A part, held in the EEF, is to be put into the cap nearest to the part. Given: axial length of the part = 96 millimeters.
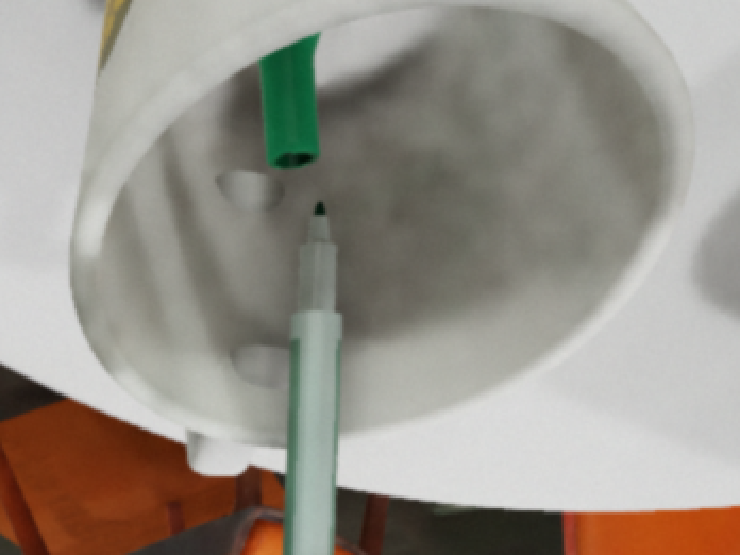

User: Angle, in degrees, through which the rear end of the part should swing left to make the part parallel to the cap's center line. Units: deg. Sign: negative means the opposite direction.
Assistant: -6
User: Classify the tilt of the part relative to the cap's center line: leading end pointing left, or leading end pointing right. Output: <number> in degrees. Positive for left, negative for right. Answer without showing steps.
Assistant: -6
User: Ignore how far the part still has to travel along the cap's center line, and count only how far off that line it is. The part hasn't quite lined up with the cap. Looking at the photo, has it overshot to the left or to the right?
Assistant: It has overshot to the right.
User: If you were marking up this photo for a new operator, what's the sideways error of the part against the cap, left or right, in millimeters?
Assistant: Right, 4.4 mm
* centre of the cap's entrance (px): [293, 160]
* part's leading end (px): [320, 201]
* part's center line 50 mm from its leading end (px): [311, 463]
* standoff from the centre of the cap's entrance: 8.2 mm
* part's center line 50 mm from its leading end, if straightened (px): [339, 462]
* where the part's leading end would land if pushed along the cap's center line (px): [316, 157]
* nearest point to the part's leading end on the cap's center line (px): [296, 204]
